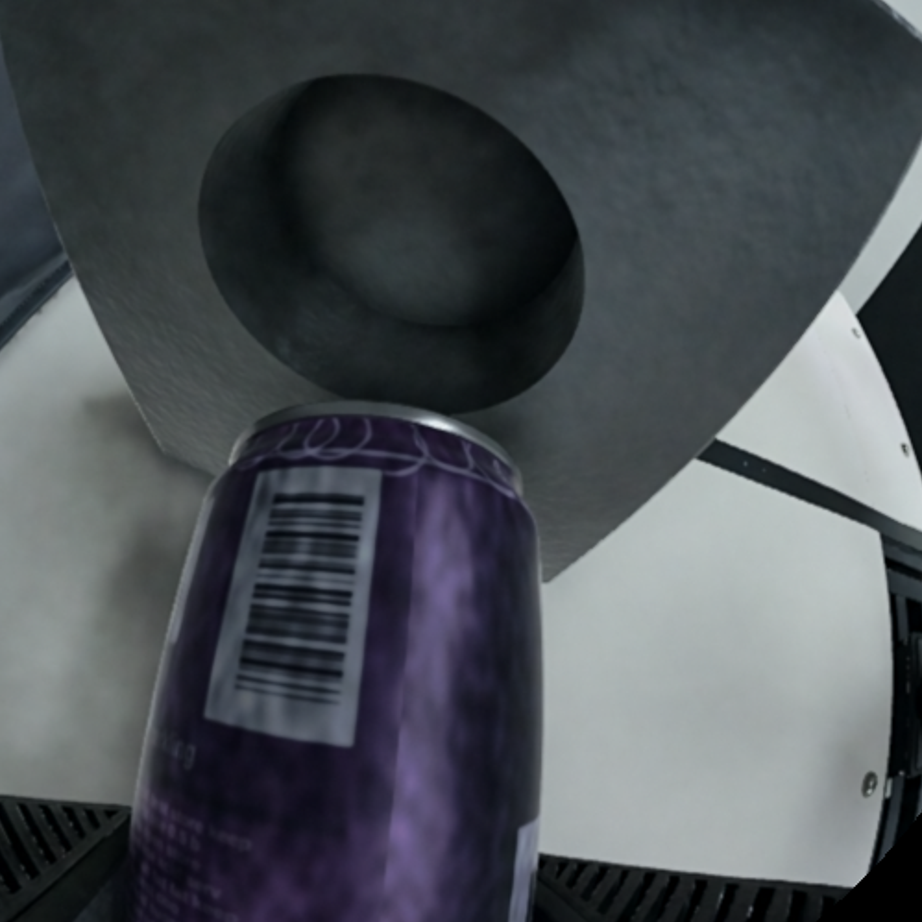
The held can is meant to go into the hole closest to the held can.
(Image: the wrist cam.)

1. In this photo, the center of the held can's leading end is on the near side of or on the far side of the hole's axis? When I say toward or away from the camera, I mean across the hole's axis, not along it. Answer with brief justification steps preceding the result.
Leading end at [374, 487], hole at [371, 281]
Gap along the axis ≈ 13.6 mm
Pushed straight in, it lands at [397, 429]
Its miss has a component of 123.5 px to the far side
Scale that way ≈ 3.81 px/mm
Offset = 123.5 / 3.81 = 32.4 mm
Final answer: far side

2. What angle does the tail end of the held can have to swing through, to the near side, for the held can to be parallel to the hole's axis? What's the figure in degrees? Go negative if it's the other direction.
-4

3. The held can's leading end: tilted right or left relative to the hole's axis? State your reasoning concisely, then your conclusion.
Leading end at [374, 487]
50 mm back along its center line: [342, 773]
If it were straight, that would be at [267, 753]
The difference has a component of 72.6 px right
At about 6.7 px/mm, that's 72.6 / 6.7 = 10.8 mm
Its tail end leans asin(10.8 / 50) = 12° that way, so its leading end points left
Final answer: left

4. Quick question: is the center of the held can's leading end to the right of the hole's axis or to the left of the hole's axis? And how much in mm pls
14.0 mm right

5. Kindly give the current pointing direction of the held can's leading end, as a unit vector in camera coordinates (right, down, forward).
[0.09, -0.76, 0.64]

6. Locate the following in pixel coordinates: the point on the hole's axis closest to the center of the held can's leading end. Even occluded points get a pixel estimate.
[335, 343]
